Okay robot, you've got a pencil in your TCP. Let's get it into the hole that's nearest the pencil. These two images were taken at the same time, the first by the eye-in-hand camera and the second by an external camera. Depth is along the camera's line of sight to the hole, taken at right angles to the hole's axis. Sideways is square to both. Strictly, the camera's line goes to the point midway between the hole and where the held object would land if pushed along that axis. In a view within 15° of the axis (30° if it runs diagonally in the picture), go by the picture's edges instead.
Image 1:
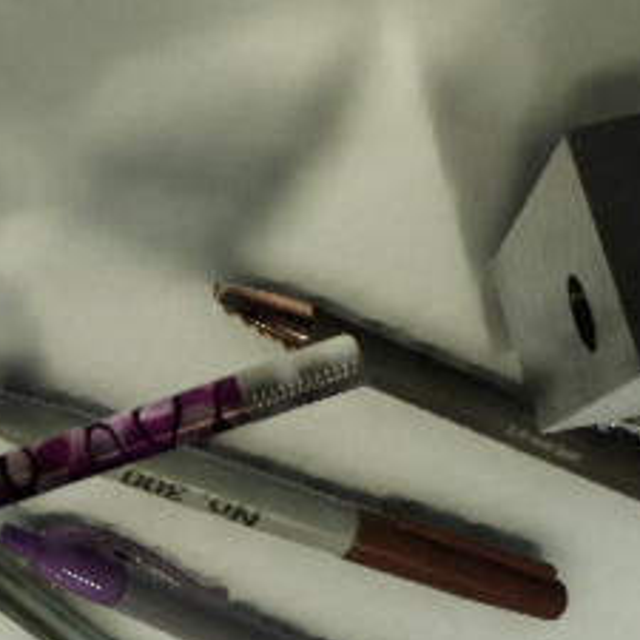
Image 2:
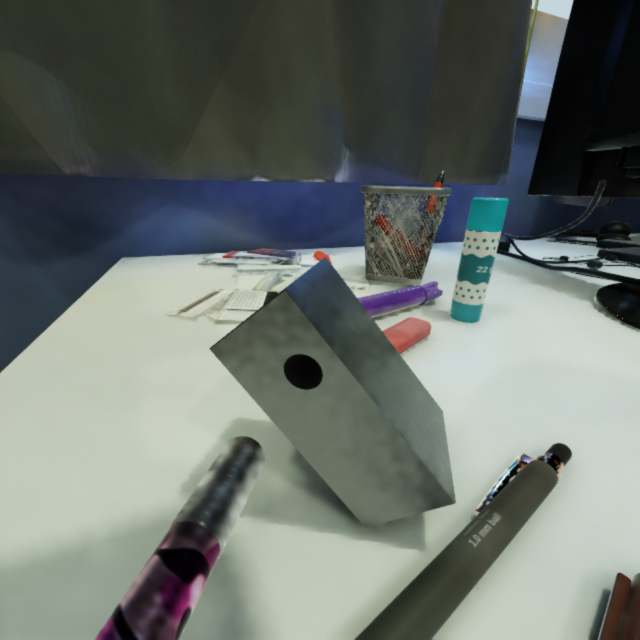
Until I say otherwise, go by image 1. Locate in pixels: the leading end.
(360, 357)

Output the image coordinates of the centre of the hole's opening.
(581, 313)

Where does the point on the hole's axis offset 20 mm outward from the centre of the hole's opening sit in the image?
(442, 340)

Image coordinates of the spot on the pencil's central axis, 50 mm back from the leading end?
(51, 463)

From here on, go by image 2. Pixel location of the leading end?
(246, 451)

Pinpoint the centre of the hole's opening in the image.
(302, 372)

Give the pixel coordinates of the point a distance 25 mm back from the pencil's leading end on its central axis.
(163, 595)

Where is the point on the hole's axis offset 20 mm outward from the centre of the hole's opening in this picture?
(276, 417)

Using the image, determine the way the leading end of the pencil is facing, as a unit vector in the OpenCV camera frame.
[0.17, -0.28, 0.94]

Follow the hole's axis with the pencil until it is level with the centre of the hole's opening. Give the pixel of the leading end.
(299, 366)

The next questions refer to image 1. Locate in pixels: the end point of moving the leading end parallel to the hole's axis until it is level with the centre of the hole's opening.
(584, 313)

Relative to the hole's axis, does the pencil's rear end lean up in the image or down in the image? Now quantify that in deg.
Down, 8°

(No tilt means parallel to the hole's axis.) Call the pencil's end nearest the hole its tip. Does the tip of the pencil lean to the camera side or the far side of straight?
It leans to the far side, by 2°.

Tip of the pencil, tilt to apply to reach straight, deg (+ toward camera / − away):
2°

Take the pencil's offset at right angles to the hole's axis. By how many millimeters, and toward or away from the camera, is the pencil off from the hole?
1.9 mm toward the camera.
